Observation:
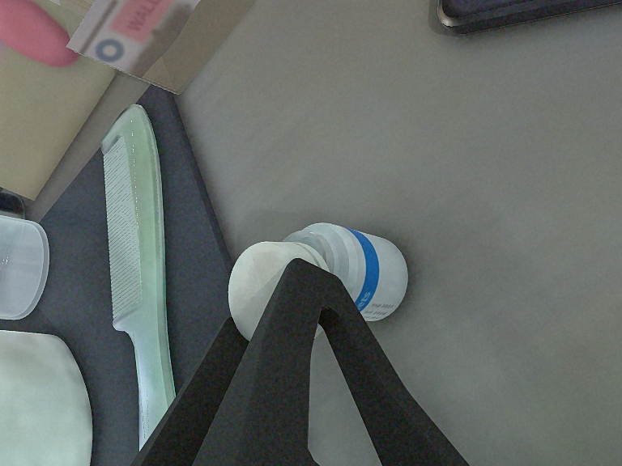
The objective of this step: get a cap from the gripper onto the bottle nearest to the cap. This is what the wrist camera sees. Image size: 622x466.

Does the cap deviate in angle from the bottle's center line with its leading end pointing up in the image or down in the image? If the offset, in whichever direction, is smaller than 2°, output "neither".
Up
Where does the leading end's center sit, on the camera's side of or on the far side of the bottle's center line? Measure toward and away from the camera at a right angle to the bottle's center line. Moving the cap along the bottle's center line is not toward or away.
Camera's side
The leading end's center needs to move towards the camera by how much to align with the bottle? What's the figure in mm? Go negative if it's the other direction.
-8.2
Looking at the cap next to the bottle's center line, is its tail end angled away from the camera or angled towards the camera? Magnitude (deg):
Towards, 0.5°
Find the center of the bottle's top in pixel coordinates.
(298, 265)
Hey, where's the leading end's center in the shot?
(293, 293)
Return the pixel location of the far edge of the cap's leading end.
(258, 286)
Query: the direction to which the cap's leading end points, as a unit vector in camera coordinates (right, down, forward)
[0.65, 0.06, 0.76]
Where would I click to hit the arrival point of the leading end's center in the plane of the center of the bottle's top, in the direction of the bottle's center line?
(315, 295)
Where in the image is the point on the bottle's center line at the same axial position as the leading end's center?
(276, 262)
